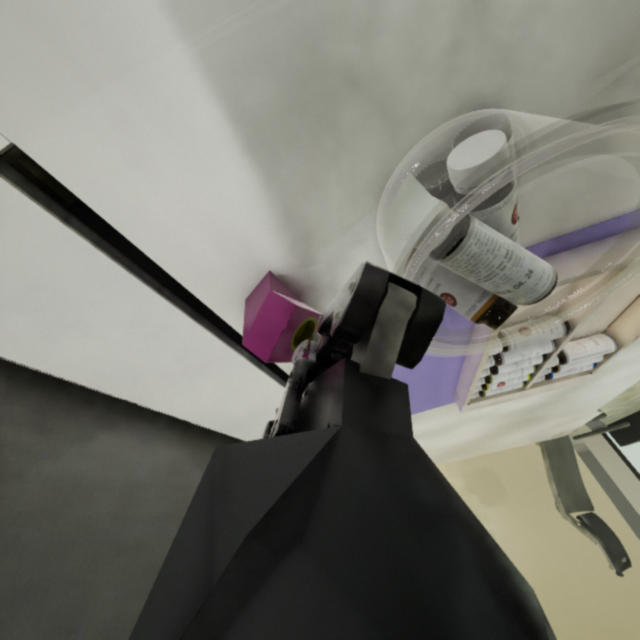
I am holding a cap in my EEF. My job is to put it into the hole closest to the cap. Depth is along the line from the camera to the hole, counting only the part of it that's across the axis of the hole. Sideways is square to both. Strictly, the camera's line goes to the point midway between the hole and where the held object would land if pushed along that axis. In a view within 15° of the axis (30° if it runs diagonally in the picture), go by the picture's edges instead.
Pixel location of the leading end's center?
[301, 352]
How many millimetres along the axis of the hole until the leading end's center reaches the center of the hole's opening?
5 mm
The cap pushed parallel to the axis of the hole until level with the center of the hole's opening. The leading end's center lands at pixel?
[296, 348]
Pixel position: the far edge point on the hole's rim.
[310, 338]
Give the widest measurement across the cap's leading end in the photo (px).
30
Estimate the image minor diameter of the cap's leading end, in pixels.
13
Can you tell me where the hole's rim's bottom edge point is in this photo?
[295, 348]
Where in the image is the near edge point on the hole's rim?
[298, 329]
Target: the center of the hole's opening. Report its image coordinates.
[304, 334]
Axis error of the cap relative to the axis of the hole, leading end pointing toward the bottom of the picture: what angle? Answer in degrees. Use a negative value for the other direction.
1
